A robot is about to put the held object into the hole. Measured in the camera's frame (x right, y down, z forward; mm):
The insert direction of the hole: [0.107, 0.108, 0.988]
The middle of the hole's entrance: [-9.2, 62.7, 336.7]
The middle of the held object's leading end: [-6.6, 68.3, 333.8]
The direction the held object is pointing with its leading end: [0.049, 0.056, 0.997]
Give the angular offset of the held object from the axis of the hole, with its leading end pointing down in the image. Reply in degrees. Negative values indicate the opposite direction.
-3

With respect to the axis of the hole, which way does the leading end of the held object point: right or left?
Left

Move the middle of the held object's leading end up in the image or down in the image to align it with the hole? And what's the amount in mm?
5.9 mm up

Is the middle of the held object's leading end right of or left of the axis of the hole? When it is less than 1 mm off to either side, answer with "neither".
Right
